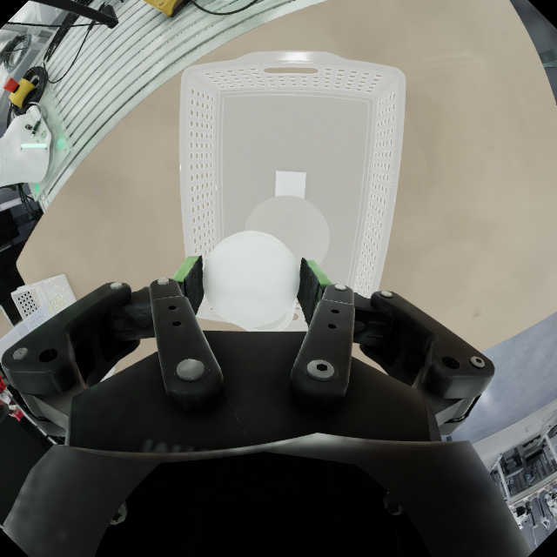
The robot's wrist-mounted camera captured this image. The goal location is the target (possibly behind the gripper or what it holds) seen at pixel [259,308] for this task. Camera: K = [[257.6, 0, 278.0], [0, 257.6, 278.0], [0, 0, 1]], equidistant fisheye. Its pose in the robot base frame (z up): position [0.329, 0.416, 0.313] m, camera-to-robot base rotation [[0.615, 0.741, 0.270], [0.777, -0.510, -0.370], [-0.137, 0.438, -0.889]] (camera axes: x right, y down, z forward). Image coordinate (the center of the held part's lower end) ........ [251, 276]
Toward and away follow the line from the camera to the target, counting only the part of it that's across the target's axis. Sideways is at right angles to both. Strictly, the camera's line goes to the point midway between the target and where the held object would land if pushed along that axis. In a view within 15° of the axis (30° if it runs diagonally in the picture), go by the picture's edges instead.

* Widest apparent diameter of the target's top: 68 px
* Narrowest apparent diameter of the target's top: 56 px
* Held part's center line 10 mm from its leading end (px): [251, 281]
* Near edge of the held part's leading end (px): [267, 233]
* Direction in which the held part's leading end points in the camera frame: [-0.11, -0.26, 0.96]
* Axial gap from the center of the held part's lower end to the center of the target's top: 9.8 mm
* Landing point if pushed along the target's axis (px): [254, 269]
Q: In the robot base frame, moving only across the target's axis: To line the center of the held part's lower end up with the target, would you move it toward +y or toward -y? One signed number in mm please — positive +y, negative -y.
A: -15.5
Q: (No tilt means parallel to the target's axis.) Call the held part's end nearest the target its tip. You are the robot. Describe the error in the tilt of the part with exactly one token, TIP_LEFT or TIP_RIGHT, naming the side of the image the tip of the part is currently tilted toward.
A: TIP_LEFT
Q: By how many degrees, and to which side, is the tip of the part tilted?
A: 9° to the left
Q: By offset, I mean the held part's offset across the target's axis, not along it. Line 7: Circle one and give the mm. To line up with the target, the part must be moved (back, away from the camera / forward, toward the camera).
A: Back, away from the camera, 24.8 mm
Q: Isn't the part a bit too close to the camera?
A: Yes
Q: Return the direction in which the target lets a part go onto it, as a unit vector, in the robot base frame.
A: [0.00, 0.00, -1.00]
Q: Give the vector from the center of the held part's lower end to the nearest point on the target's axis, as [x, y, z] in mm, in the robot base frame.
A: [23.2, -15.5, 0.0]
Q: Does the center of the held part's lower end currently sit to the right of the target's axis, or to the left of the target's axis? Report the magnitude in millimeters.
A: Left, 12.8 mm
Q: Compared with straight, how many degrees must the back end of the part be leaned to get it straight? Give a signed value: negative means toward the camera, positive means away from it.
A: +16°
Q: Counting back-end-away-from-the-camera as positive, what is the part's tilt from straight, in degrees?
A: -16 degrees
